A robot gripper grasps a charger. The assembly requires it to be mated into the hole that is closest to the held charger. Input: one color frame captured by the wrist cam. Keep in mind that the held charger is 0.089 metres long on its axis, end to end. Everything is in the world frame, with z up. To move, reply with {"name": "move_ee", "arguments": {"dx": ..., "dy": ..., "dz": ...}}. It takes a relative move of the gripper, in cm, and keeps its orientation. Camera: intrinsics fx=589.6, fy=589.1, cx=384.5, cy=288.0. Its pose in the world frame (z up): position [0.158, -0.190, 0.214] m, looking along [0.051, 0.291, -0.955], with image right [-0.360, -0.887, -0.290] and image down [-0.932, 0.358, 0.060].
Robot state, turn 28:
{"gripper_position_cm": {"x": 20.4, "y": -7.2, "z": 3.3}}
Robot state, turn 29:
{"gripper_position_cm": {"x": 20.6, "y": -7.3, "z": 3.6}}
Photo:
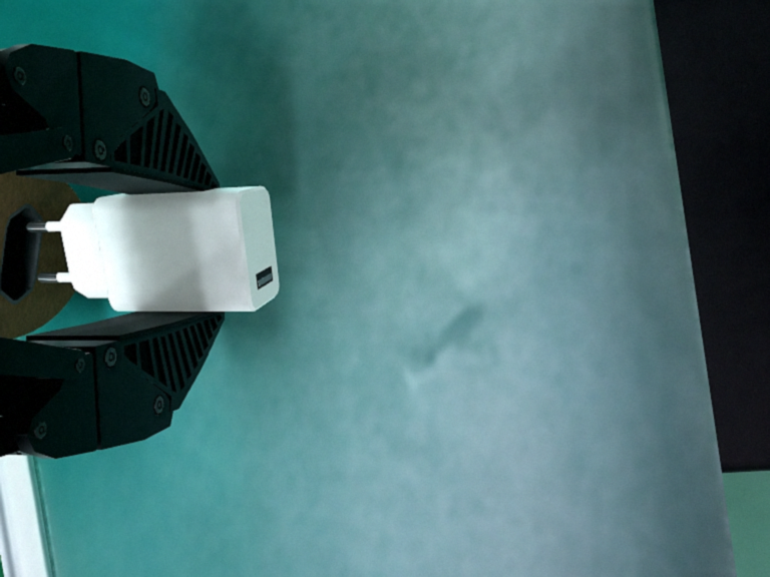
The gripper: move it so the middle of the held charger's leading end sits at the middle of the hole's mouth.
{"name": "move_ee", "arguments": {"dx": 0.1, "dy": 0.6, "dz": 0.0}}

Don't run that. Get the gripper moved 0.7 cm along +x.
{"name": "move_ee", "arguments": {"dx": 0.7, "dy": 0.0, "dz": 0.0}}

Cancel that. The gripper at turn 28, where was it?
{"x": 20.4, "y": -7.2, "z": 3.3}
